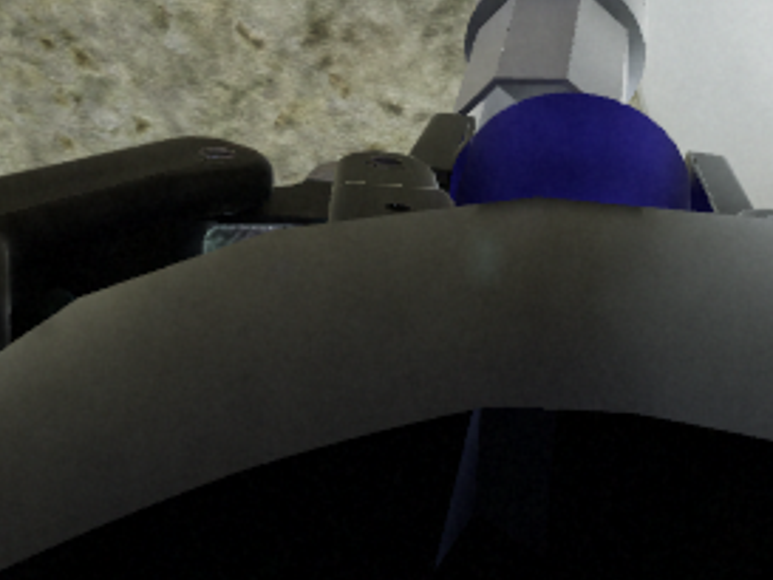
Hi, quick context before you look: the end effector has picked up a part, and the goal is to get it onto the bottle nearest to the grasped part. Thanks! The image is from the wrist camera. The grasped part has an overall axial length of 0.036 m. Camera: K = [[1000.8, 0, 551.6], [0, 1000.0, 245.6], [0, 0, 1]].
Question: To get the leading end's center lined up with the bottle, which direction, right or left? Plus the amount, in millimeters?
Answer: 7.1 mm left
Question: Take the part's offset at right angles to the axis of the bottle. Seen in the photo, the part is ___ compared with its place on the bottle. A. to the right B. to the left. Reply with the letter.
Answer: A
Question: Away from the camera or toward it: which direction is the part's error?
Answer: Toward the camera.
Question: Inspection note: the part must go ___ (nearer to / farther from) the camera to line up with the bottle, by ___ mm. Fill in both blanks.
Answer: Farther from, 3.7 mm
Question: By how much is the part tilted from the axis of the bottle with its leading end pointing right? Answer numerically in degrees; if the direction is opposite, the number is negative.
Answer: 0
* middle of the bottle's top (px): (535, 152)
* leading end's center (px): (573, 193)
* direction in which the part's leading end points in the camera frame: [0.08, -0.63, 0.77]
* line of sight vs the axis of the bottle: 35 degrees
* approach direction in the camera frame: [0.09, -0.63, 0.77]
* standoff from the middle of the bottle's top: 14.8 mm
